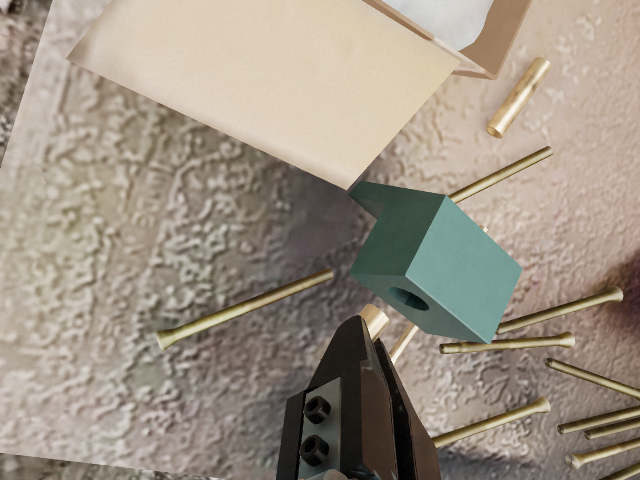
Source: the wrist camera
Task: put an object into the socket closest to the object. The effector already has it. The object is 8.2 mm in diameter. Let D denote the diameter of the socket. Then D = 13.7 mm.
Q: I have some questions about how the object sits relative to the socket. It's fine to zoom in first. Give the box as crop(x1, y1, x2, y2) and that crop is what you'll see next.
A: crop(320, 230, 450, 360)
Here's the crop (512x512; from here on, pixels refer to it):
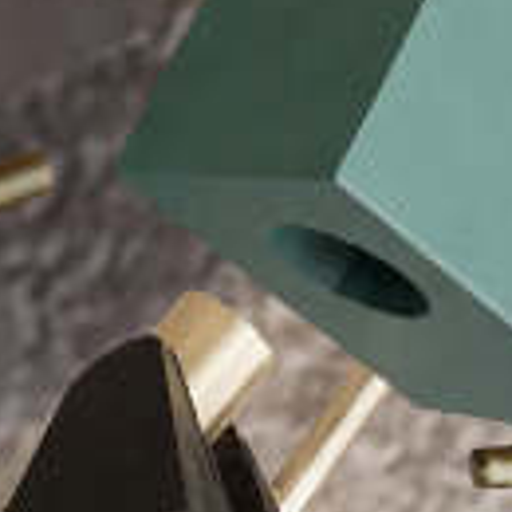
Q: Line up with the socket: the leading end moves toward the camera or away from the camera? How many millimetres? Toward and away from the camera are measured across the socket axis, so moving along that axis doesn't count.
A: Away, 10.5 mm
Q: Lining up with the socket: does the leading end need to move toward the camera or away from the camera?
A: Away
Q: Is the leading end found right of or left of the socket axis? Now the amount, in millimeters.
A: Left, 5.9 mm
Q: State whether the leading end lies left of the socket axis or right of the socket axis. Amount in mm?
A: Left, 5.9 mm
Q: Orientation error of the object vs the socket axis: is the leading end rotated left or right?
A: Right
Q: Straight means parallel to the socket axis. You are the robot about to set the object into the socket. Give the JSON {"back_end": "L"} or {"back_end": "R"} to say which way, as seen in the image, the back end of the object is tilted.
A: {"back_end": "L"}
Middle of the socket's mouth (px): [348, 271]
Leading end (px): [229, 329]
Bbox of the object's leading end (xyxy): [184, 290, 275, 368]
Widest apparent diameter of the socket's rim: 182 px
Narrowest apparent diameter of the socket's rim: 52 px
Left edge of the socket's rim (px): [267, 230]
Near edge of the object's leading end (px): [236, 314]
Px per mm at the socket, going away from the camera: 3.7
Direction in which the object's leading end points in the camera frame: [0.65, -0.69, 0.30]
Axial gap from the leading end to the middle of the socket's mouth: 11.2 mm
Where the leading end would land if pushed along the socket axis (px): [296, 199]
